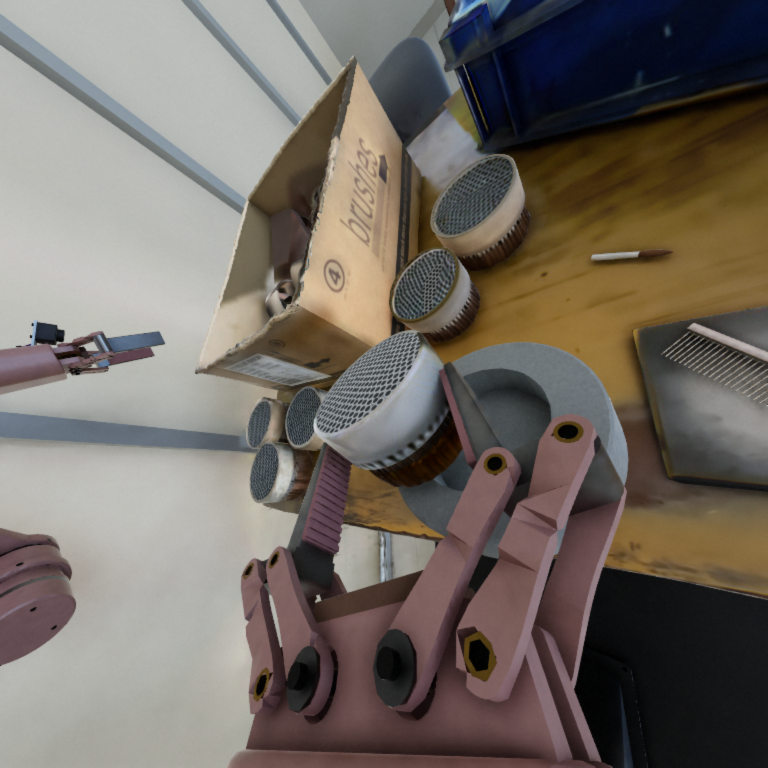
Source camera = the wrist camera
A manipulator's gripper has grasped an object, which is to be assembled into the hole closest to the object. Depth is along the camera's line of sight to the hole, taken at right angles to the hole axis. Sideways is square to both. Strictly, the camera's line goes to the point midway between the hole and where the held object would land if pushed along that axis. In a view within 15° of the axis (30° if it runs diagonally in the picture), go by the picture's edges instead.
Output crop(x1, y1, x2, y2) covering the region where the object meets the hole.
crop(320, 270, 660, 610)
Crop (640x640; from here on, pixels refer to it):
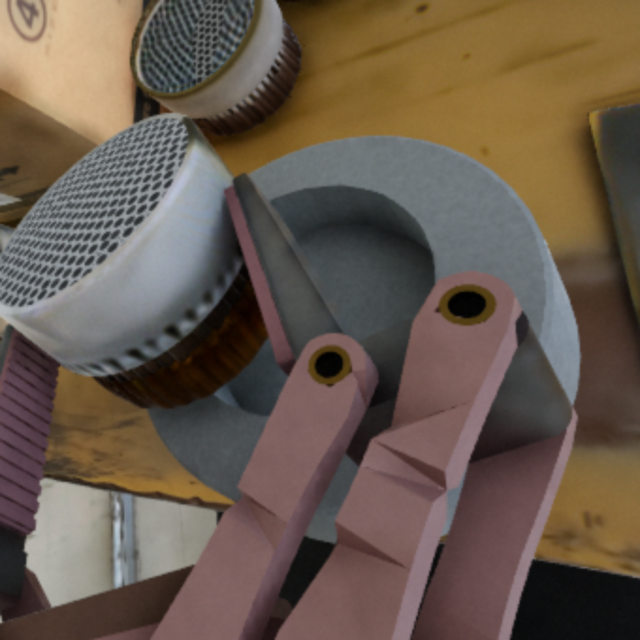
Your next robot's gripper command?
Tilt the object's tail end 5° down in the image and 5° towards the camera, pivoting on its leading end. Move the object 29 mm up in the image and 21 mm towards the camera. Then push it straight in.
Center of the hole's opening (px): [288, 287]
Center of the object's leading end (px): [188, 311]
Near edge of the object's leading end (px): [243, 374]
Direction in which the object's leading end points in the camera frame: [0.63, 0.67, 0.40]
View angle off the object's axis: 52°
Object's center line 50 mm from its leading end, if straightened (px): [91, 232]
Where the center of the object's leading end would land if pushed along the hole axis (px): [196, 317]
